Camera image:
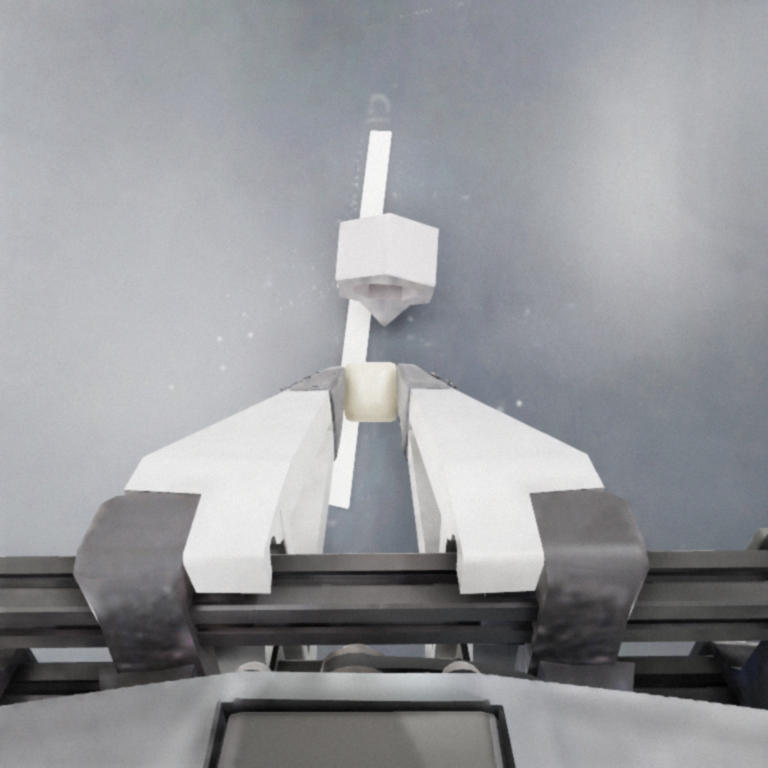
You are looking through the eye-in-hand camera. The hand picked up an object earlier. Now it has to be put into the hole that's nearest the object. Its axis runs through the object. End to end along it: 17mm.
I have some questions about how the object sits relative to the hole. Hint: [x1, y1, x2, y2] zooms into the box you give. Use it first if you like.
[260, 220, 490, 450]
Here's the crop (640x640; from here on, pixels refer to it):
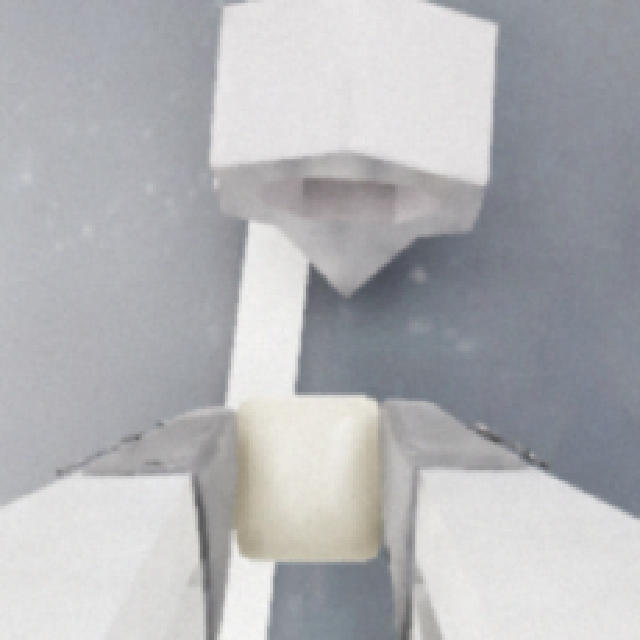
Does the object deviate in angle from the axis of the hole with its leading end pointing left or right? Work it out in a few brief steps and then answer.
Leading end at (308, 399)
10 mm back along its center line: (308, 492)
If it were straight, that would be at (301, 492)
The difference has a component of 6.9 px right
At about 9.48 px/mm, that's 6.9 / 9.48 = 0.7 mm
Its tail end leans asin(0.7 / 10) = 4° that way, so its leading end points left
So: Left
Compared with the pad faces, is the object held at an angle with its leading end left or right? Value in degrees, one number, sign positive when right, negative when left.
0
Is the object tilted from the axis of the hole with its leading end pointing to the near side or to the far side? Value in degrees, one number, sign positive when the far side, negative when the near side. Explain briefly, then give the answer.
If it were straight, the object would be seen about 80° from end-on
It's seen about 77° from end-on
Its tail end leans 80 - 77 = 3° to the near side, so its leading end points to the far side
So: 3
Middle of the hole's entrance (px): (347, 201)
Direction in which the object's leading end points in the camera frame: [-0.01, -0.98, 0.20]
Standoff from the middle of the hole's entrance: 22.1 mm
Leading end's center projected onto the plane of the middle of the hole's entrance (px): (323, 200)
